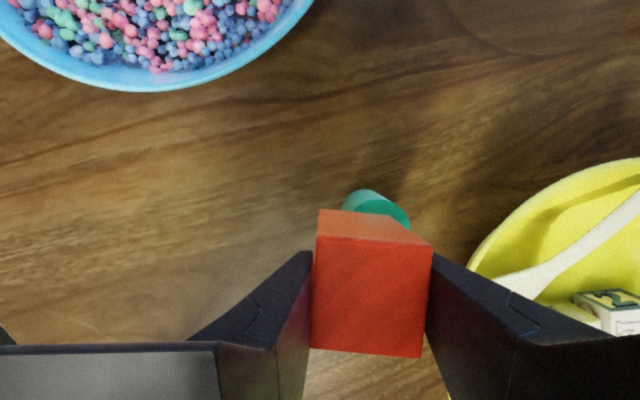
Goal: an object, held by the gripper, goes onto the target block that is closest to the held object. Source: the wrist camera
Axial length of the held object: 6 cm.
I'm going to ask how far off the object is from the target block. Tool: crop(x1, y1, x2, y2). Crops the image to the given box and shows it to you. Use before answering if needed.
crop(280, 160, 460, 340)
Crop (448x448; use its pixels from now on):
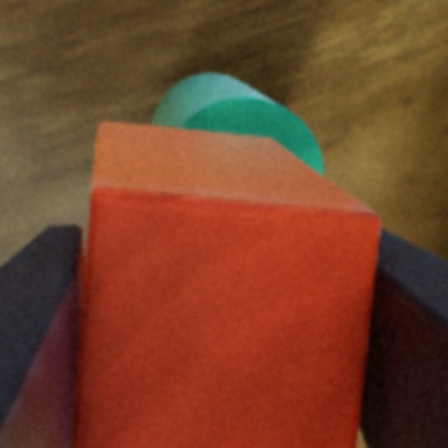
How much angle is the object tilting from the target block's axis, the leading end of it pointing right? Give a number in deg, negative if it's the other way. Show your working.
Leading end at (179,216)
50 mm back along its center line: (214,309)
If it were straight, that would be at (216,313)
The difference has a component of 2.0 px left
At about 9.08 px/mm, that's 2.0 / 9.08 = 0.2 mm
Its rear end leans asin(0.2 / 50) = 0° that way
=> 0
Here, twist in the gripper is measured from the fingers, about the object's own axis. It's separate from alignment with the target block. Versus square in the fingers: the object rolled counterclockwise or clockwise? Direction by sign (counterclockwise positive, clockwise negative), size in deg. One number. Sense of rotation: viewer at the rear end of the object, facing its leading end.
-6
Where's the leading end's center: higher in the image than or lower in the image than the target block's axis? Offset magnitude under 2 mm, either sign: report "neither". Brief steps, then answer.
Leading end at (179,216), target block at (244,176)
Gap along the axis ≈ 12.8 mm
Pushed straight on, it lands at (173,201)
Its miss has a component of 25.1 px toward the bottom of the picture
Scale that way ≈ 5.54 px/mm
Offset = 25.1 / 5.54 = 4.5 mm
=> Lower
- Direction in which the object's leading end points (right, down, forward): [0.01, -0.08, 1.00]
